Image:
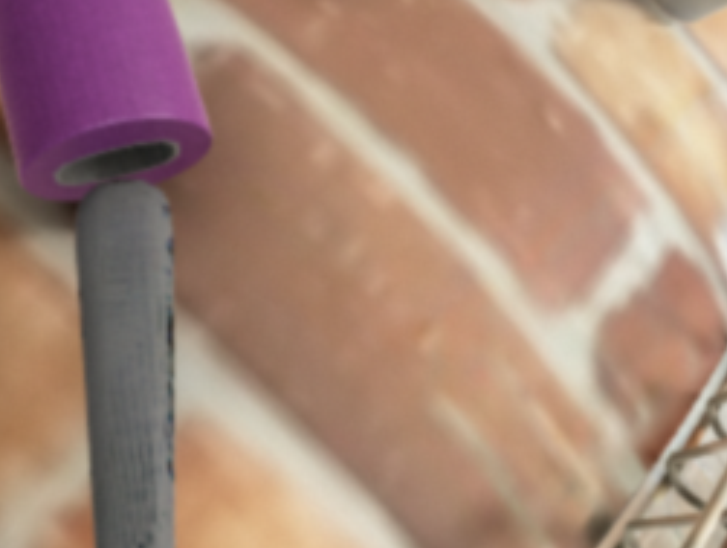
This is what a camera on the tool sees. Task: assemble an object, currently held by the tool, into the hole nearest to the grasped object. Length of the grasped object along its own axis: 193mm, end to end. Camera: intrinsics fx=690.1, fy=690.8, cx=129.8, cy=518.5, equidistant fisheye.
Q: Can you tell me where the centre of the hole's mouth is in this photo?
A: (117, 163)
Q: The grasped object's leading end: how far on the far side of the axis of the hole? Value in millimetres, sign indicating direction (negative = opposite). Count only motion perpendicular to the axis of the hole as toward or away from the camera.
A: -0.4
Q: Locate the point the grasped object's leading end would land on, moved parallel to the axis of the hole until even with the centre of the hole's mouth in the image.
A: (116, 162)
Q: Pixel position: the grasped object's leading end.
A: (122, 184)
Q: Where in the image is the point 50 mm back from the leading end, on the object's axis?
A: (133, 499)
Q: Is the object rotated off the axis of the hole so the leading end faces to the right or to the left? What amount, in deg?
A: right, 11°
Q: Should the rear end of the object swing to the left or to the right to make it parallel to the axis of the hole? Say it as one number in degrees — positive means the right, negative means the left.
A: +11
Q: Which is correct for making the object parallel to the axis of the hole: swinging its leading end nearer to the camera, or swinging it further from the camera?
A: nearer
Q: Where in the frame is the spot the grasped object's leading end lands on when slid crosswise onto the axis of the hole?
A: (123, 185)
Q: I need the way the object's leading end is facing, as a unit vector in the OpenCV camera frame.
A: [-0.03, -1.00, 0.00]
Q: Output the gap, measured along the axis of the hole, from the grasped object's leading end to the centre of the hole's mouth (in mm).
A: 4.1 mm
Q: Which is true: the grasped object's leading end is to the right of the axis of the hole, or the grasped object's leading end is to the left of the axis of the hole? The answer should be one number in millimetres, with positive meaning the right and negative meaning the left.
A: -0.1
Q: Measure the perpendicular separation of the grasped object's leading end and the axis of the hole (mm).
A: 0.4 mm
